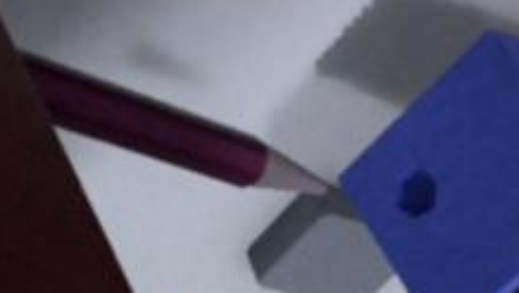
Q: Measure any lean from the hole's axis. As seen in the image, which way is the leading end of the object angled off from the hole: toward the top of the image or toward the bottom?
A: bottom

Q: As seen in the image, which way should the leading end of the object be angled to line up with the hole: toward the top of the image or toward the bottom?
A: top

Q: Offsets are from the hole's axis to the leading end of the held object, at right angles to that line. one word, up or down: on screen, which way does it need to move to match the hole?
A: up

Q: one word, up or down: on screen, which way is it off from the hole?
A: down

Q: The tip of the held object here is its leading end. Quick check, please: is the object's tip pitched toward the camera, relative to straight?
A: Yes

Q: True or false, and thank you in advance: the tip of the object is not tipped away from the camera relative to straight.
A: True
